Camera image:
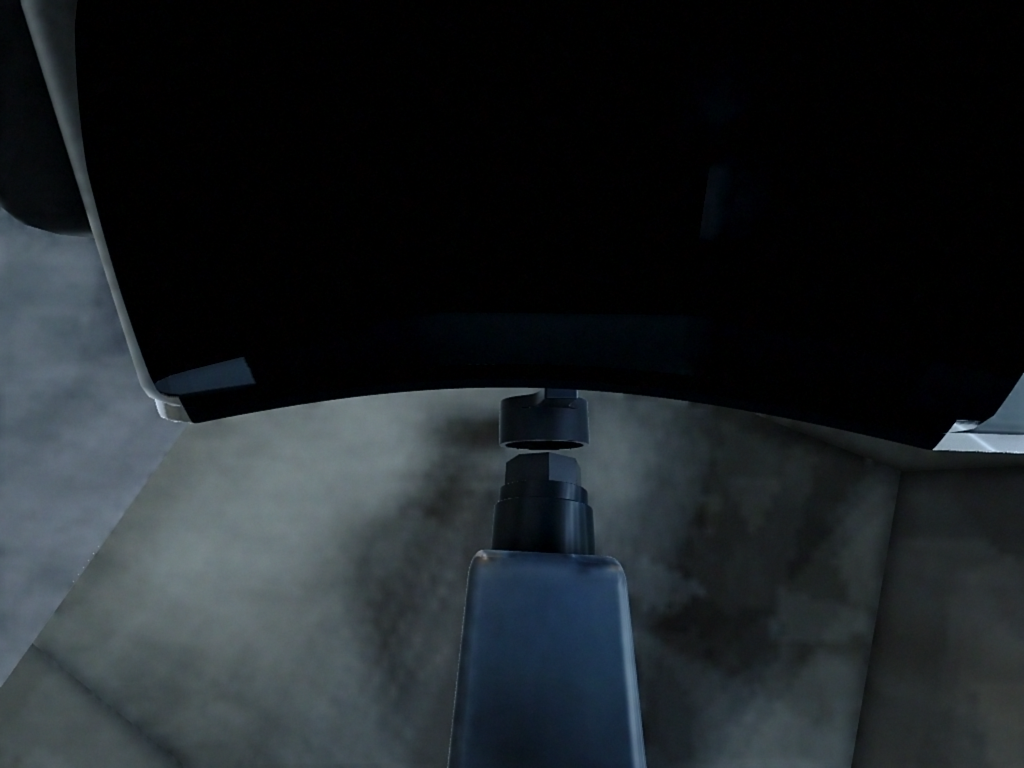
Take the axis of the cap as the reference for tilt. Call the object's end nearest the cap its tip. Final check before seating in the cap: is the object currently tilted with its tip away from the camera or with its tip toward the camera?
It is tilted with its tip 15° away from the camera.
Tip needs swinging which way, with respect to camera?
Toward the camera.
